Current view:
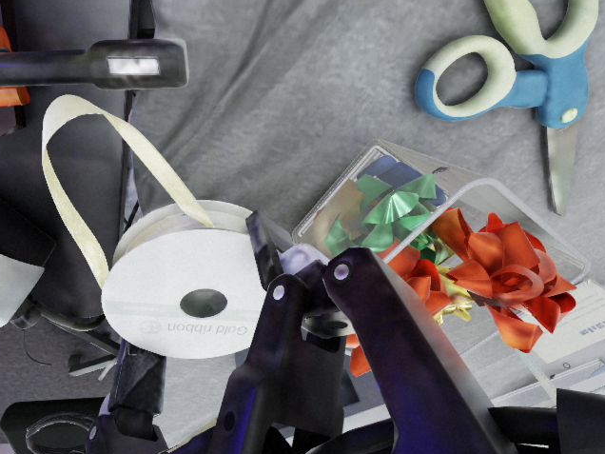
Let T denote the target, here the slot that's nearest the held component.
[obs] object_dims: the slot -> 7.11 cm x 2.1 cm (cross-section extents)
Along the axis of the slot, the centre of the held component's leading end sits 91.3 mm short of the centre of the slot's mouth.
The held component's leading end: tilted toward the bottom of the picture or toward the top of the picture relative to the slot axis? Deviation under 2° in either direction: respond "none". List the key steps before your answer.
Leading end at (242, 332)
50 mm back along its center line: (192, 275)
If it were straight, that would be at (192, 275)
The difference has a component of 0.4 px toward the bottom of the picture
At about 1.77 px/mm, that's 0.4 / 1.77 = 0.2 mm
Its tail end leans asin(0.2 / 50) = 0° that way
Answer: none
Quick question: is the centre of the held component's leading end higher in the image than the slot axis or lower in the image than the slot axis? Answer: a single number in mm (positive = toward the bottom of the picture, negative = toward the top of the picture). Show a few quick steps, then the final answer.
Leading end at (242, 332), slot at (304, 402)
Gap along the axis ≈ 91.3 mm
Pushed straight in, it lands at (301, 398)
Its miss has a component of 3.8 px toward the top of the picture
Scale that way ≈ 1.64 px/mm
Offset = 3.8 / 1.64 = 2.3 mm
Answer: -2.3
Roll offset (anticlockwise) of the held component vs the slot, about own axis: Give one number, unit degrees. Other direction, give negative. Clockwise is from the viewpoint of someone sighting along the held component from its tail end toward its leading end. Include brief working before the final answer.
Across its leading end, its midline runs from (224, 339) to (261, 324)
Matched to the slot, that would run from (224, 339) to (261, 324)
So it's rolled about 0°
Answer: 0
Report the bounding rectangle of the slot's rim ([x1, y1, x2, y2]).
[255, 368, 360, 436]
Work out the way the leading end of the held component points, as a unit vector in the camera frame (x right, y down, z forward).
[0.44, 0.73, 0.53]
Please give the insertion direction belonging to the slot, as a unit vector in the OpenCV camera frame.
[0.45, 0.73, 0.52]
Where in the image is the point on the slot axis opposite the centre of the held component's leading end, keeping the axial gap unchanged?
(244, 335)
